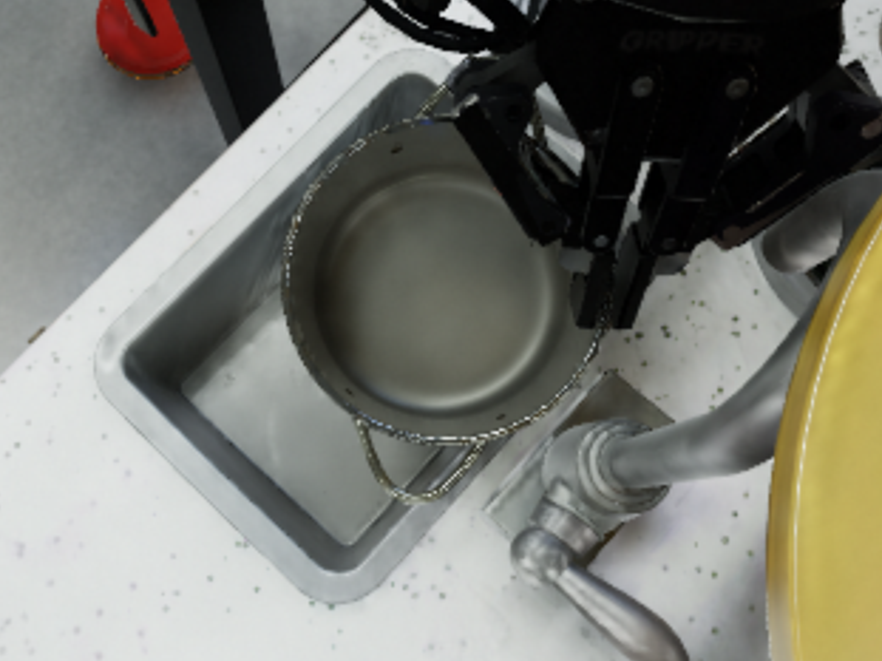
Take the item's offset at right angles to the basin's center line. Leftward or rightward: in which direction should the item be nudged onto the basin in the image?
Leftward
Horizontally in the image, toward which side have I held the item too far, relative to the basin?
The right.
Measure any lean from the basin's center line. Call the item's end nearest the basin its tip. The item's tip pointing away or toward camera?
away
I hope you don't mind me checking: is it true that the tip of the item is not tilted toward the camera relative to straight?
Yes
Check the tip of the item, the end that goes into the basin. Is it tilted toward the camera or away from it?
Away from it
